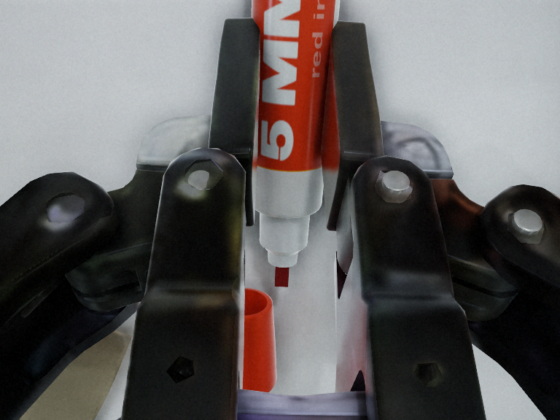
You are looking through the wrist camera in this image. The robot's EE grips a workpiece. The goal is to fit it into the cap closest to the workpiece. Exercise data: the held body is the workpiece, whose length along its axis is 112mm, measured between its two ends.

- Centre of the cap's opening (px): [243, 302]
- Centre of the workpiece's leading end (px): [281, 283]
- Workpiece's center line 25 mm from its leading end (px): [286, 185]
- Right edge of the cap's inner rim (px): [267, 302]
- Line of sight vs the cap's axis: 58°
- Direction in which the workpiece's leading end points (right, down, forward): [-0.04, 0.92, 0.39]
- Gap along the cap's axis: 7 mm
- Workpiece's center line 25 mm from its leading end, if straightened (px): [285, 185]
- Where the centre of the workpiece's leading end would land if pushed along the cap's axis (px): [280, 308]

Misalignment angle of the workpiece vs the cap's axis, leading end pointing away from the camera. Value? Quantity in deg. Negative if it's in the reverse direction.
0

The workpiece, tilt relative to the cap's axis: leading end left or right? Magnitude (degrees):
0°

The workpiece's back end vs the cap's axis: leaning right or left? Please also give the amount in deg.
0°

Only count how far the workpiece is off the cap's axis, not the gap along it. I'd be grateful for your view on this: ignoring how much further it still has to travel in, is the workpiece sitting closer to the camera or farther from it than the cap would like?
closer

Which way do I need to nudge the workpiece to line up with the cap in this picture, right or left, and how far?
Left, 9 mm
